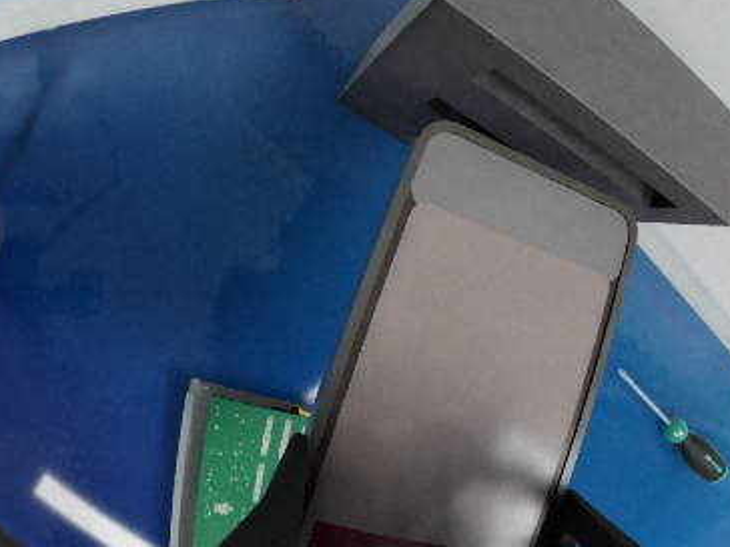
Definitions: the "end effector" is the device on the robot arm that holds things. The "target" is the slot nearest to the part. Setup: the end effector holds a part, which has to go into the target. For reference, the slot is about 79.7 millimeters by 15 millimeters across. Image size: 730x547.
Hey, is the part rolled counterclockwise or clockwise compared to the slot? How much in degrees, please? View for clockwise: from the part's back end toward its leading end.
counterclockwise, 7°
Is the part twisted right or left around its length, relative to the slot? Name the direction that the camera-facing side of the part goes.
left
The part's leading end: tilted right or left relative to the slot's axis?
left
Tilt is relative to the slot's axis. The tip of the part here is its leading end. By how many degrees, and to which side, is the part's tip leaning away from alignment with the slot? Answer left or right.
8 degrees, left
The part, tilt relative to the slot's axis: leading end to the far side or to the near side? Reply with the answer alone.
far side
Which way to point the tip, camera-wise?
Toward the camera.
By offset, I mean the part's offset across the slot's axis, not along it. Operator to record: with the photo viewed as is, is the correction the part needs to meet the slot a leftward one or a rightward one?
Rightward
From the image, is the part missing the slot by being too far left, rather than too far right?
Yes
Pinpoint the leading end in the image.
(537, 169)
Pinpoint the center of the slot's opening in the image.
(584, 148)
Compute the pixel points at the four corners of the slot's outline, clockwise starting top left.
(471, 79), (494, 68), (679, 208), (648, 207)
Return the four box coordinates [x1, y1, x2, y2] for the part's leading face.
[431, 116, 633, 212]
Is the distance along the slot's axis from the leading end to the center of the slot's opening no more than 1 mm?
no
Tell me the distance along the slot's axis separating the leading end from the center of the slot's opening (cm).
1.25 cm
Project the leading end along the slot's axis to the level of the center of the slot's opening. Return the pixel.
(553, 135)
